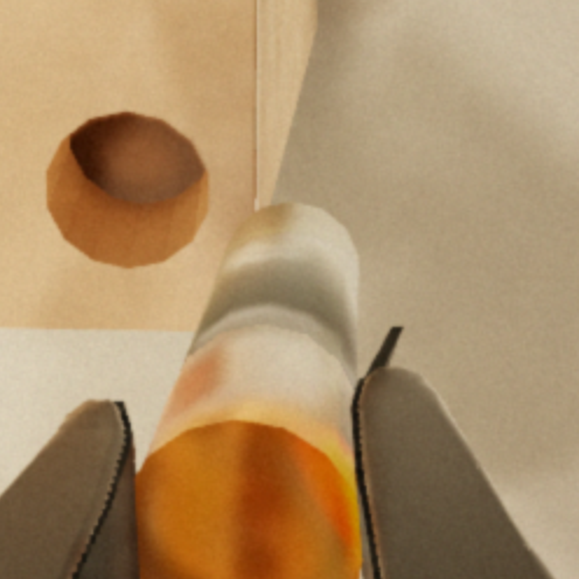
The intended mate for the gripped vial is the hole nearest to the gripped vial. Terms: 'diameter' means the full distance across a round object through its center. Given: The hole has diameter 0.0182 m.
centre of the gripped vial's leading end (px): (291, 266)
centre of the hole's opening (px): (127, 191)
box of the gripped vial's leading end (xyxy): [225, 199, 358, 332]
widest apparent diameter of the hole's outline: 166 px
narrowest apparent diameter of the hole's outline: 153 px
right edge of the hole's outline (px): (210, 201)
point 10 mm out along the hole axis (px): (119, 221)
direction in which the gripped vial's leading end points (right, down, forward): [0.12, -0.17, 0.98]
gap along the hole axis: 3.8 mm
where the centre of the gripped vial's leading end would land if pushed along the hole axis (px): (291, 254)
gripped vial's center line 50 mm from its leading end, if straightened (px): (293, 488)
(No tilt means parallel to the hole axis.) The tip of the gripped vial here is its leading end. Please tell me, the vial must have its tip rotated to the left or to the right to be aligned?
To the left.
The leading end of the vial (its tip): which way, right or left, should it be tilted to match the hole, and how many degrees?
Left, 4°
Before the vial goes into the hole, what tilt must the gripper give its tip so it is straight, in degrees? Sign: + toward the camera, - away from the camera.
+8°
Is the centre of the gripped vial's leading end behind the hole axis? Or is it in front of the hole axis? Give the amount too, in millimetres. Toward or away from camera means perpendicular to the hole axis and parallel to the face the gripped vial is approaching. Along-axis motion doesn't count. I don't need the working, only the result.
behind, 5.0 mm
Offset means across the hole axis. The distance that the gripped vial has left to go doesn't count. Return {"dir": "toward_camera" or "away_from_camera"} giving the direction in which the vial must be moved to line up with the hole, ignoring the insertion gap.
{"dir": "toward_camera"}
